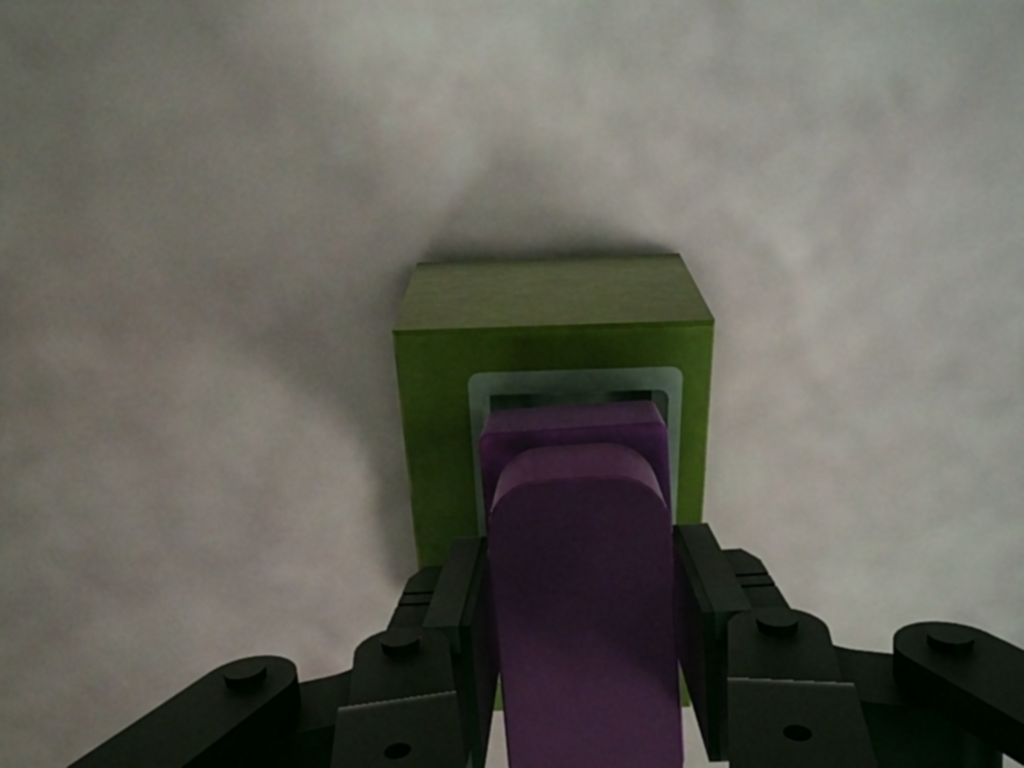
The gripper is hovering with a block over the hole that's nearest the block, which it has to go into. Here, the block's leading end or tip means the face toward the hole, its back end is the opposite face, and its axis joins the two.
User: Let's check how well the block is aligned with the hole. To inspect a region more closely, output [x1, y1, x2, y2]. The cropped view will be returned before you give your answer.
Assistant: [220, 198, 790, 768]
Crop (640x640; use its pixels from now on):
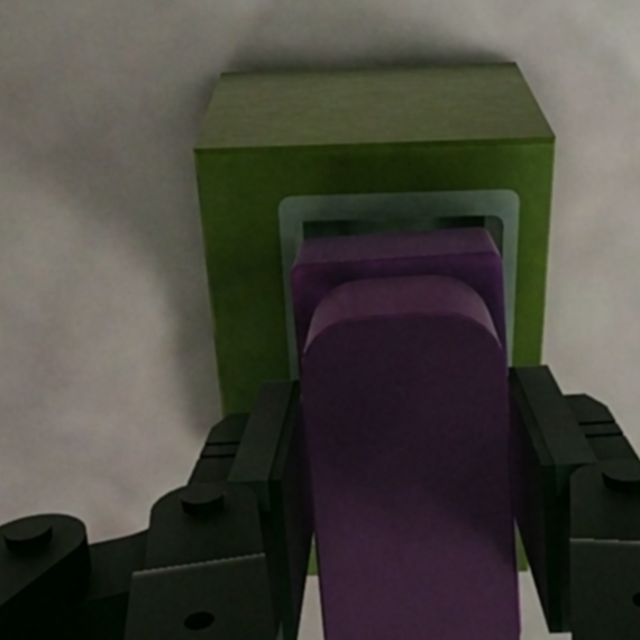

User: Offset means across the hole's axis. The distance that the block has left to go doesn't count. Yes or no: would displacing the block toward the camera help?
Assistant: No

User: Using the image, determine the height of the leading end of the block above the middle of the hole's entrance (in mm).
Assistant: 11 mm

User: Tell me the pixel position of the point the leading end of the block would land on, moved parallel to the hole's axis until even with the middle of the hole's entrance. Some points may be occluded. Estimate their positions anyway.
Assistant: [402, 373]

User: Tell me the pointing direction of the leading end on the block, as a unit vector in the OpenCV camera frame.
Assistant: [0.06, -0.19, 0.98]

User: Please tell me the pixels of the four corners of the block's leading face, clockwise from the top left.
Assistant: [299, 238], [489, 225], [508, 579], [330, 586]

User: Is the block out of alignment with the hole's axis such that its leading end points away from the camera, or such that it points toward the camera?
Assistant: away

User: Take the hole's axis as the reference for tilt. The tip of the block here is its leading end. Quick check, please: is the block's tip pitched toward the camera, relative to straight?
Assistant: No

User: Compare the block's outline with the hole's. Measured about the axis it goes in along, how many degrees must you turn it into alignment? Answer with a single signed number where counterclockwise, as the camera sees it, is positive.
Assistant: -2.9 degrees

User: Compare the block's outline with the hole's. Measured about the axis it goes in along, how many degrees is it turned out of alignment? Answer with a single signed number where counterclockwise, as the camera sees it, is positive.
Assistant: +2.9 degrees

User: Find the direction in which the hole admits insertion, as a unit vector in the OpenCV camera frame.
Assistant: [0.01, -0.43, 0.90]

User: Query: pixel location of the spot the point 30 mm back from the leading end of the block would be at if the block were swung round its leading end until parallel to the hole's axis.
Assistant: [419, 546]

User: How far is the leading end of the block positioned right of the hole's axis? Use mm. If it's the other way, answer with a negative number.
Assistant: 1

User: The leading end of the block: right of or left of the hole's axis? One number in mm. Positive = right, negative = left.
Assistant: 1

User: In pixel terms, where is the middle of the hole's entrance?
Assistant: [400, 383]

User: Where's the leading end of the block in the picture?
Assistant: [406, 413]

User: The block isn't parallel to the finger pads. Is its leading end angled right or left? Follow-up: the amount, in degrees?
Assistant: right, 0.3°

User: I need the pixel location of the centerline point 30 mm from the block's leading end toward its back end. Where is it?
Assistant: [411, 499]
